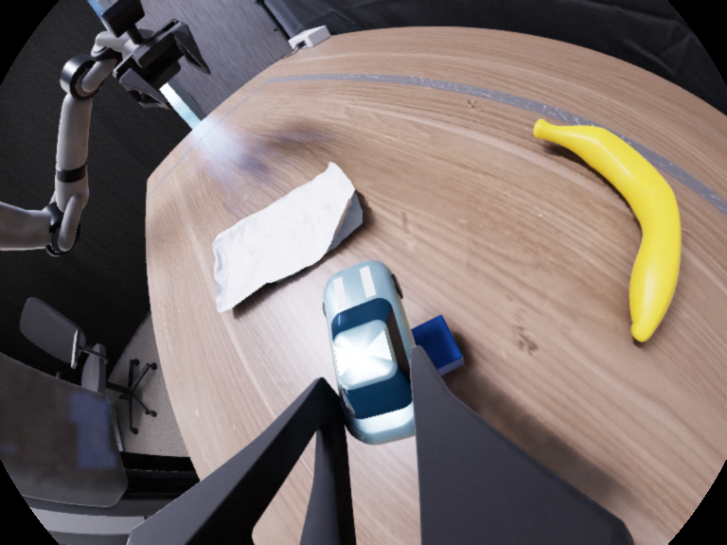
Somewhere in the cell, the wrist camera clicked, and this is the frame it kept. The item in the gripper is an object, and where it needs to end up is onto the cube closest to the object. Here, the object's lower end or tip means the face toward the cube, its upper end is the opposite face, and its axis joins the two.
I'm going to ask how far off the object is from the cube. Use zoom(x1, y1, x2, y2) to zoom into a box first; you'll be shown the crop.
zoom(300, 230, 510, 440)
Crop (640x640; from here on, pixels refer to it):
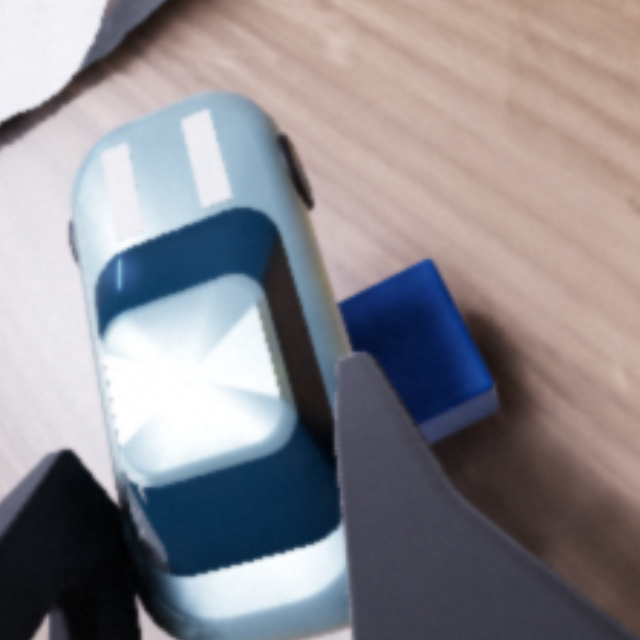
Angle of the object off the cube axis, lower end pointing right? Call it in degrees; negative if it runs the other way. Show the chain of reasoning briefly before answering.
Lower end at [237, 366]
20 mm back along its center line: [178, 320]
If it were straight, that would be at [178, 327]
The difference has a component of 0.3 px left
At about 8.51 px/mm, that's 0.3 / 8.51 = 0.0 mm
Its upper end leans asin(0.0 / 20) = 0° that way
So: 0
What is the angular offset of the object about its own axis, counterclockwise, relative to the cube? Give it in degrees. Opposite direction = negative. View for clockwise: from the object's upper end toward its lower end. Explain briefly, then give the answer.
Across its lower end, its midline runs from [126, 402] to [355, 324]
Matched to the cube, that would run from [129, 415] to [350, 311]
So it's rolled about 7° clockwise
So: -7
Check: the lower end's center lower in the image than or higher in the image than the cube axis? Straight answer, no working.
lower
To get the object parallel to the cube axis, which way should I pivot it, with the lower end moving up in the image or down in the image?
up
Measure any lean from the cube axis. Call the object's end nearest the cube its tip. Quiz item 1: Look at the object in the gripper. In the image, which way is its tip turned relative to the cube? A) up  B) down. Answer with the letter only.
B
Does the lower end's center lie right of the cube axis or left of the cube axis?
left
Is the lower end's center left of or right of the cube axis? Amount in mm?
left, 15.7 mm
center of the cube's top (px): [393, 353]
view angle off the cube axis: 16°
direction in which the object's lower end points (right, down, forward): [0.37, 0.49, 0.79]
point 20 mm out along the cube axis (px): [371, 322]
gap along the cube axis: 33.6 mm
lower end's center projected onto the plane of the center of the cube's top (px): [303, 408]
